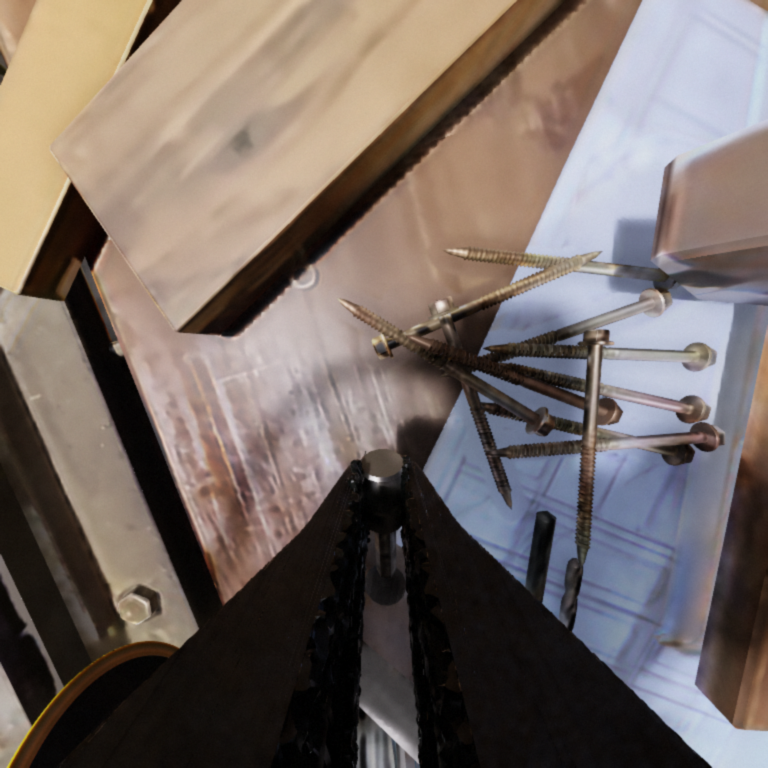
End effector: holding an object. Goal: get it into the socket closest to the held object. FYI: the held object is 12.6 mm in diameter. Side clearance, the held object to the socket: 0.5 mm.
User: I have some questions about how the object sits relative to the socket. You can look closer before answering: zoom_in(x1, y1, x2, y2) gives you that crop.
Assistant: zoom_in(310, 470, 480, 640)
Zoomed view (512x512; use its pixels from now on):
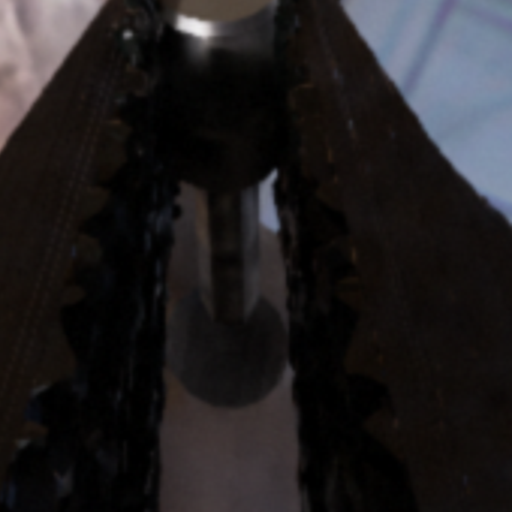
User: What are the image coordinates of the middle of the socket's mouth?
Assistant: [227, 341]
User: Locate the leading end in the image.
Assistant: [231, 302]
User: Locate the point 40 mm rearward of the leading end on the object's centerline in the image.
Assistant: [220, 35]
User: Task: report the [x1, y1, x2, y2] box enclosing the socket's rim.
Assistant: [164, 281, 288, 408]
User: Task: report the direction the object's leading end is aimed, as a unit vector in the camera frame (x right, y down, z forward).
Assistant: [0.03, 0.87, 0.48]
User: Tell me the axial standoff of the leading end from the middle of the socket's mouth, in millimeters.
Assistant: 2 mm
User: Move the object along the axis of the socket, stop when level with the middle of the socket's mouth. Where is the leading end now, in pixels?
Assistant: [229, 311]
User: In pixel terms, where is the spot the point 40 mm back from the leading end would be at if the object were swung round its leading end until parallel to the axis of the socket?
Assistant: [276, 39]
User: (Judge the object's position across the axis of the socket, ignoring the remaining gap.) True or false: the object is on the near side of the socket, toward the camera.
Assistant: False
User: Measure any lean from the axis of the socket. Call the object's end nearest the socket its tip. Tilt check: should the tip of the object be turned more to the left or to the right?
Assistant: left
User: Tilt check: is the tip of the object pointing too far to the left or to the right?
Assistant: right
